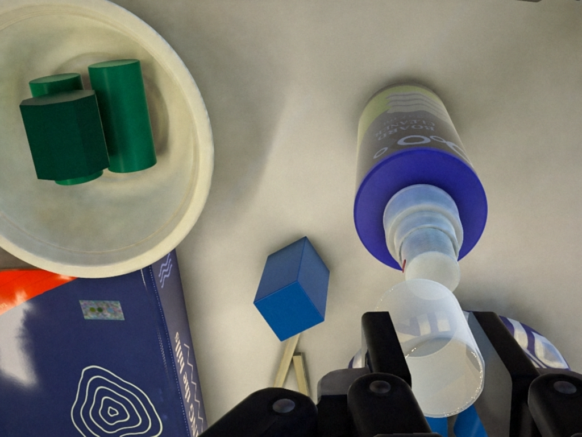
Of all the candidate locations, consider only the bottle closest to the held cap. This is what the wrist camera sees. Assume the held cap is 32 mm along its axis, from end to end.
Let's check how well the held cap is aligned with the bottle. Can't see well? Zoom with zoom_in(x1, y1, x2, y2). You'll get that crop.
zoom_in(310, 200, 520, 410)
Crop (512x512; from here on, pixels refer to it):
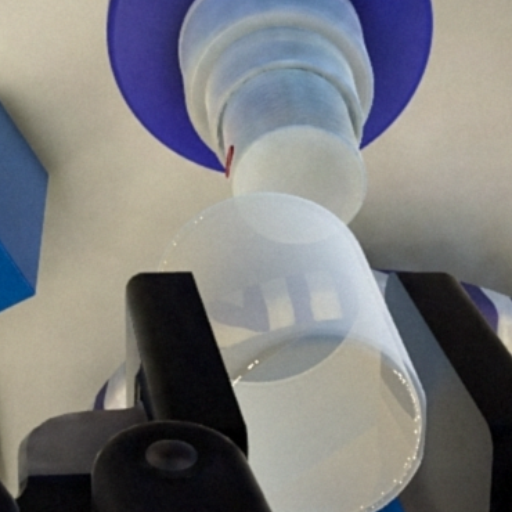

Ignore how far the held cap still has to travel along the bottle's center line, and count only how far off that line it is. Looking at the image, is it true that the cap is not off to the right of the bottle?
Yes

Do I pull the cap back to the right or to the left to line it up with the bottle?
right

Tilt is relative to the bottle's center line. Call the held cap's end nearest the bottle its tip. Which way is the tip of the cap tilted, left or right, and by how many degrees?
Left, 7 degrees

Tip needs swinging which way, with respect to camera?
Toward the camera.

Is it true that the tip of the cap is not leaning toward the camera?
Yes
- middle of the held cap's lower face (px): (261, 291)
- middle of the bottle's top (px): (298, 187)
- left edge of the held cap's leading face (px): (155, 310)
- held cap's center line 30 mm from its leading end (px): (315, 427)
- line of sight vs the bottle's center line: 28 degrees
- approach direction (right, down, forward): [0.11, -0.38, 0.92]
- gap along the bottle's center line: 0.025 m
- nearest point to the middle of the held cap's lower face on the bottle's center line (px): (317, 288)
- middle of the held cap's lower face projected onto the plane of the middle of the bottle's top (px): (248, 190)
